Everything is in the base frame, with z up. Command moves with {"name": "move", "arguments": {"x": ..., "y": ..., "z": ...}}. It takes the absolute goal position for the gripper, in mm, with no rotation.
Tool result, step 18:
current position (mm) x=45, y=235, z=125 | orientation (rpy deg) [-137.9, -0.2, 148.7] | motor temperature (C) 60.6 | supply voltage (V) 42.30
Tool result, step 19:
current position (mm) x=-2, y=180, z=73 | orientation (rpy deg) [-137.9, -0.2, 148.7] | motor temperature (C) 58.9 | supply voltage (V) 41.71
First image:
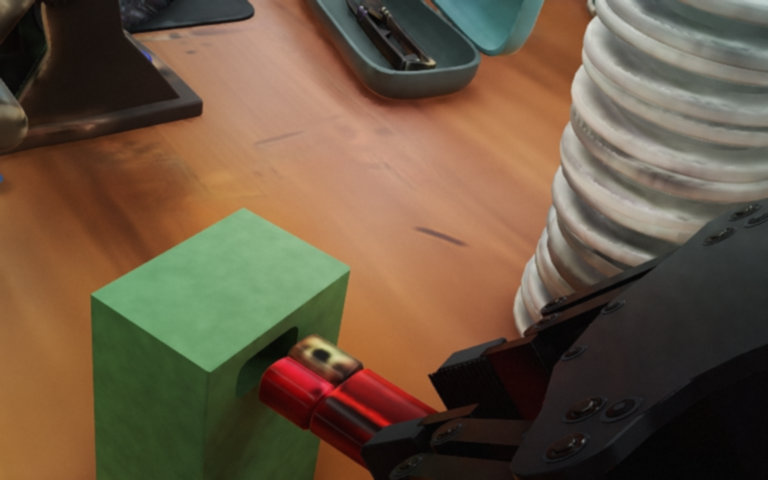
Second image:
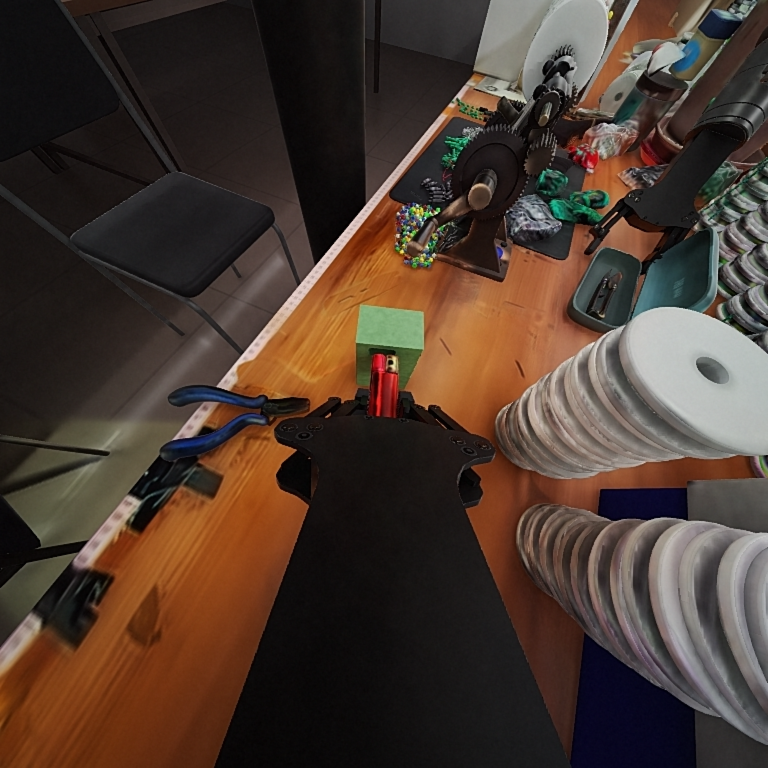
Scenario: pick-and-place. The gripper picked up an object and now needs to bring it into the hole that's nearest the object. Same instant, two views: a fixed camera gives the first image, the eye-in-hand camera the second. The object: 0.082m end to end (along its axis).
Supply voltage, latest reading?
41.71 V
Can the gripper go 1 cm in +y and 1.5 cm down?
{"name": "move", "arguments": {"x": -2, "y": 190, "z": 58}}
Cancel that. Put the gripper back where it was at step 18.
{"name": "move", "arguments": {"x": 45, "y": 235, "z": 125}}
